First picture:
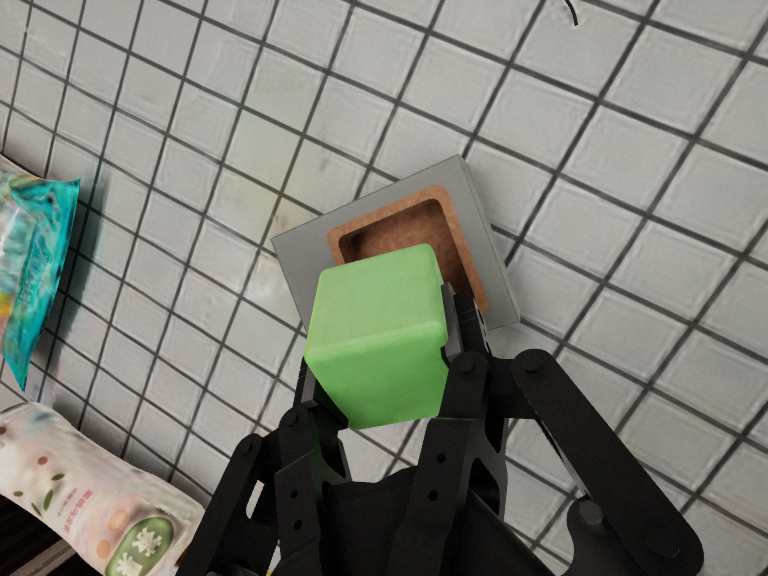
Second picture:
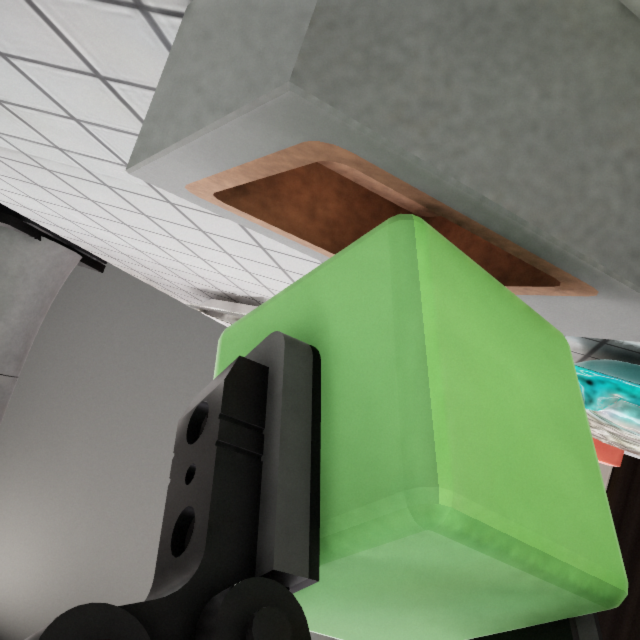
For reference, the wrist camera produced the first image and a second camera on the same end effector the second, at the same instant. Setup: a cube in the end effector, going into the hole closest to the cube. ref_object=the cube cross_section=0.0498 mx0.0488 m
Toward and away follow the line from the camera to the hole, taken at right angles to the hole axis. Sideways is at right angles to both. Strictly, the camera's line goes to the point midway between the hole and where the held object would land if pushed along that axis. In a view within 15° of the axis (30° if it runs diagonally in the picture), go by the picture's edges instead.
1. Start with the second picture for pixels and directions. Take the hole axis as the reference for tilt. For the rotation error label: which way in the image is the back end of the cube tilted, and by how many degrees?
Right, 16°
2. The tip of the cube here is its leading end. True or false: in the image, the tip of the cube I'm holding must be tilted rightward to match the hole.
True
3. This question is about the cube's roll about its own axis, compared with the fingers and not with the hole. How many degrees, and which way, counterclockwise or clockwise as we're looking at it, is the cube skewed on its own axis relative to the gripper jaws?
9 degrees clockwise
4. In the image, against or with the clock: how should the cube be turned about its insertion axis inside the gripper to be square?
against the clock
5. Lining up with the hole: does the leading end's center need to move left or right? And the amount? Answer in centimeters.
left, 0.9 cm
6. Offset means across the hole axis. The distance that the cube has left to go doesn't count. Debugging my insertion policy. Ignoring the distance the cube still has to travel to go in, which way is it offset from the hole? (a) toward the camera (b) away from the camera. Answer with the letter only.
a
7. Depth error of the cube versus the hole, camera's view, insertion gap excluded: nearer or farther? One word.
nearer
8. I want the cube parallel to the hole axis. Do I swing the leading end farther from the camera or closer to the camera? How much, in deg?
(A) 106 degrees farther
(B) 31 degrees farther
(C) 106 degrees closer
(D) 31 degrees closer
D
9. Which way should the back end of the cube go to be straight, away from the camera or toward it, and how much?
Away from the camera, 31 degrees.
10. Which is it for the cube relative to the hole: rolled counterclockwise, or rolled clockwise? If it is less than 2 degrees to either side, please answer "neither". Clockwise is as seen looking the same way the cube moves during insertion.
clockwise
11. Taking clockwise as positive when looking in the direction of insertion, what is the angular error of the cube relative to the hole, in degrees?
8°
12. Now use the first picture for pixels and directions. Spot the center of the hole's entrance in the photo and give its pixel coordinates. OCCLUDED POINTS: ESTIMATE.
x=403, y=270
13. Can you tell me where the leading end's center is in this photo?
x=390, y=295
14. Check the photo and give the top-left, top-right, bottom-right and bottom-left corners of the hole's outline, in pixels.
x=335, y=238, x=437, y=195, x=477, y=304, x=373, y=338
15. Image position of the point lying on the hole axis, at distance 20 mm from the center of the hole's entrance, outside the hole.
x=392, y=275
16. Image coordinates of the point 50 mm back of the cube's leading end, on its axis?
x=390, y=385
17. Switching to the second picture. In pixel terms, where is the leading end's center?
x=392, y=331
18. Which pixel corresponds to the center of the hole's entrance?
x=375, y=237
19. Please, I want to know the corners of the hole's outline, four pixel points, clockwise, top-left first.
x=206, y=194, x=333, y=156, x=571, y=286, x=400, y=285
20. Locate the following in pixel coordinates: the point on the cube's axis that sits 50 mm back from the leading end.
x=408, y=598
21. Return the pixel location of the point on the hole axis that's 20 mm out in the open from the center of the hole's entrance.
x=345, y=330
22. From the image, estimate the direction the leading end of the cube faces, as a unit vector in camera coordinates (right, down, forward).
[0.02, -0.79, 0.61]
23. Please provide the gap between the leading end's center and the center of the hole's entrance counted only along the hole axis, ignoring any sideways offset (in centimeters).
1.8 cm
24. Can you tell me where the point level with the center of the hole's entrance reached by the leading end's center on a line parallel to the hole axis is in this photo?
x=419, y=245
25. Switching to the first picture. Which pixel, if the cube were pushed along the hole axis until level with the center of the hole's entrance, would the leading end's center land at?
x=400, y=289
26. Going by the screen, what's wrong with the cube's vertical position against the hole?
It's low
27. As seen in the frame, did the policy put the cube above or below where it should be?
Below
